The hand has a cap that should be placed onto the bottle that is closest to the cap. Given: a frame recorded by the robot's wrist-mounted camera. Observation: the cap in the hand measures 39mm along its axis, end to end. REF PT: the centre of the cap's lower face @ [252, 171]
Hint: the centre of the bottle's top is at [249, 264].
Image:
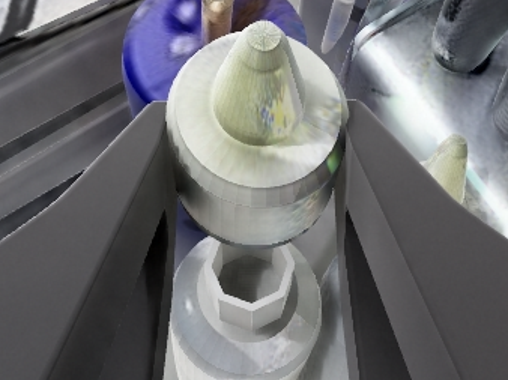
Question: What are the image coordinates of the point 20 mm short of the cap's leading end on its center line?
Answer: [253, 110]
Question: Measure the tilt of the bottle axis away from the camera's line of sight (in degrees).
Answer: 16
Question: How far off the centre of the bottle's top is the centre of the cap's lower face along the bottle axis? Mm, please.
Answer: 59 mm
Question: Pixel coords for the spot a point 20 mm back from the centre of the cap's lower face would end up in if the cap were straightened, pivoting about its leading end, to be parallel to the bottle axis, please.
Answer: [254, 108]
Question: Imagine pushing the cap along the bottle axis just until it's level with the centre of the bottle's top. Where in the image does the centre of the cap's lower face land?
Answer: [248, 283]
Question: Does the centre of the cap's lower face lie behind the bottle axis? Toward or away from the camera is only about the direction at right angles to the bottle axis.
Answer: no
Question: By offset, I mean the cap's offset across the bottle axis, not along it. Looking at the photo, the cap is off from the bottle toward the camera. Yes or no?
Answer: Yes
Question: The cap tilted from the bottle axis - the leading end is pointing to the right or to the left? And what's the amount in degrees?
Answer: 0°
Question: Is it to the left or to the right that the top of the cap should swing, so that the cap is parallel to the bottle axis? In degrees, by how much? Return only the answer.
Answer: 0°
